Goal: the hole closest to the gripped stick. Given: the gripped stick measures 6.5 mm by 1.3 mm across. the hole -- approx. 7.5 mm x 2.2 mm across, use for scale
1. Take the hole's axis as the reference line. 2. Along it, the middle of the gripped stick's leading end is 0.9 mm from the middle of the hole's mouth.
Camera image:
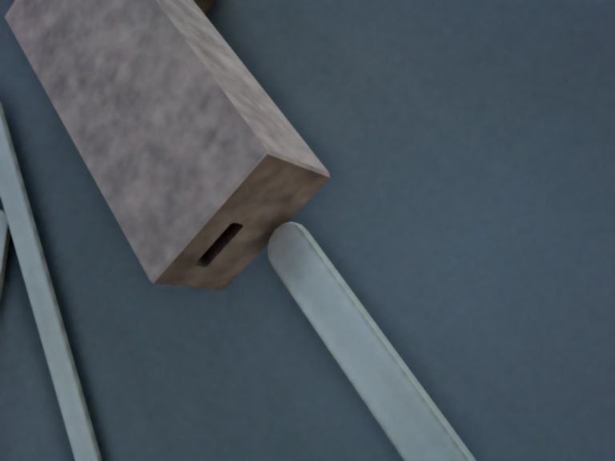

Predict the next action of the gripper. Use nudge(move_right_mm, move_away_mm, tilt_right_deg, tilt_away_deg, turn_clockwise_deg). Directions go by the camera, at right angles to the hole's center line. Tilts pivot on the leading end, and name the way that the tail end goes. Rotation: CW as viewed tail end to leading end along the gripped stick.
nudge(-6.8, -3.1, 0, -1, 8)
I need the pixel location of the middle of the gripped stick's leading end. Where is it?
(277, 230)
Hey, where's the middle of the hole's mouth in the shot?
(218, 245)
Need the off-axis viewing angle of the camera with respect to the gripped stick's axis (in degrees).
62°
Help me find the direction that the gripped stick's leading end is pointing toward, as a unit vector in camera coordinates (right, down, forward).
[-0.53, -0.72, 0.45]
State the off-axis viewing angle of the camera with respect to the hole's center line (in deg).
59°
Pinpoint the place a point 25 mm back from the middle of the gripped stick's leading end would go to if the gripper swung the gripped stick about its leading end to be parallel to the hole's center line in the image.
(395, 400)
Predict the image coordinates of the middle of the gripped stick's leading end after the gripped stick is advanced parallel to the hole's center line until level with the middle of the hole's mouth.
(273, 225)
